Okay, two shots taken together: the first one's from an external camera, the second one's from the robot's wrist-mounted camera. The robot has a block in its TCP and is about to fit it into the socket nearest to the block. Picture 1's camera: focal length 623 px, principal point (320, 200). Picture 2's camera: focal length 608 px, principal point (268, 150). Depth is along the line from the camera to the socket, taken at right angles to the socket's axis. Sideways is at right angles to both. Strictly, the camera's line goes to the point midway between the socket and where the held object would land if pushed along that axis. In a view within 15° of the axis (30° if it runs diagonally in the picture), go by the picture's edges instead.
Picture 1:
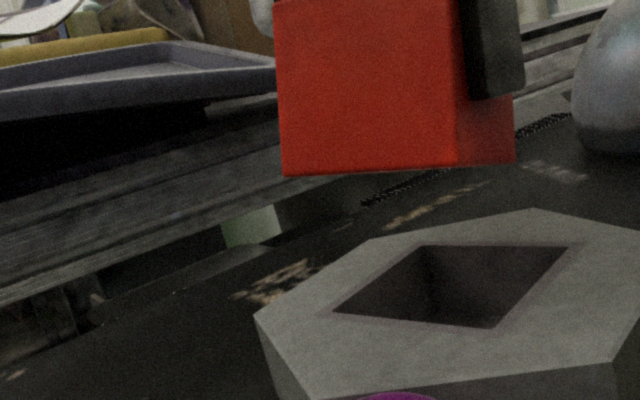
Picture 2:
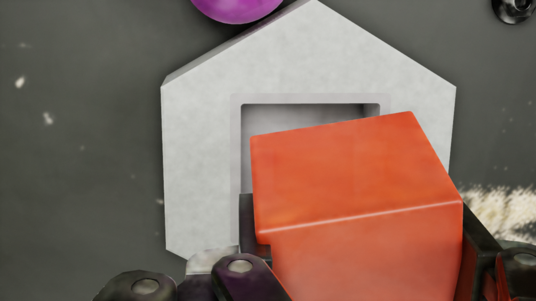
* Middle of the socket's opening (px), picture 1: (450, 279)
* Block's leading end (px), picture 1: (403, 170)
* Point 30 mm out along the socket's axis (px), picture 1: (426, 175)
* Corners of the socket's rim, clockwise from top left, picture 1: (330, 311), (421, 245), (569, 246), (492, 329)
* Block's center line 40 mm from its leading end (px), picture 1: (395, 17)
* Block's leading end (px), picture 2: (337, 188)
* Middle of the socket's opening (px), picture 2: (309, 169)
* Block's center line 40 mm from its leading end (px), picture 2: (362, 279)
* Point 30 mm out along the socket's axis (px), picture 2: (323, 198)
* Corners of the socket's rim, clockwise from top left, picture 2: (240, 103), (380, 103), (372, 231), (240, 234)
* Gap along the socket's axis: 33.1 mm
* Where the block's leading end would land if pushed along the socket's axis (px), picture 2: (319, 158)
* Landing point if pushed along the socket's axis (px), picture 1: (431, 285)
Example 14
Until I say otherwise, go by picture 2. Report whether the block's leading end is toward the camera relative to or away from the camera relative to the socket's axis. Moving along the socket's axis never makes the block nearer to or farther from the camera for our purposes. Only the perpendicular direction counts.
Toward
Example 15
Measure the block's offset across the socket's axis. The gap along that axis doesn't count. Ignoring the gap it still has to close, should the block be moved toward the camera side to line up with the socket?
No
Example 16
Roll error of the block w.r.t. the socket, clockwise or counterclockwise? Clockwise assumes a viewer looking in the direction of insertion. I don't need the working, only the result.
Counterclockwise
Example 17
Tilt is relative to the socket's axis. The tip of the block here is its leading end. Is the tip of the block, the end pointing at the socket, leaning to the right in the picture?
Yes
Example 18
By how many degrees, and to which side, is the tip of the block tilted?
9° to the right
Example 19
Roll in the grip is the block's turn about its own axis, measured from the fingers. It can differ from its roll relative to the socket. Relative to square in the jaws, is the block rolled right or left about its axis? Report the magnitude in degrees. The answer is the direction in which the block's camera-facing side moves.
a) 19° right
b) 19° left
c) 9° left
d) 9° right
c
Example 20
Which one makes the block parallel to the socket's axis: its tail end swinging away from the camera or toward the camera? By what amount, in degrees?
Toward, 13°
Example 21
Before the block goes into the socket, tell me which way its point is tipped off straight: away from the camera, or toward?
Toward
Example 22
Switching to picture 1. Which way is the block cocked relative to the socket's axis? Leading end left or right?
Left
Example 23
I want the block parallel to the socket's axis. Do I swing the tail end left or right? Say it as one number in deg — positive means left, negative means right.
+10
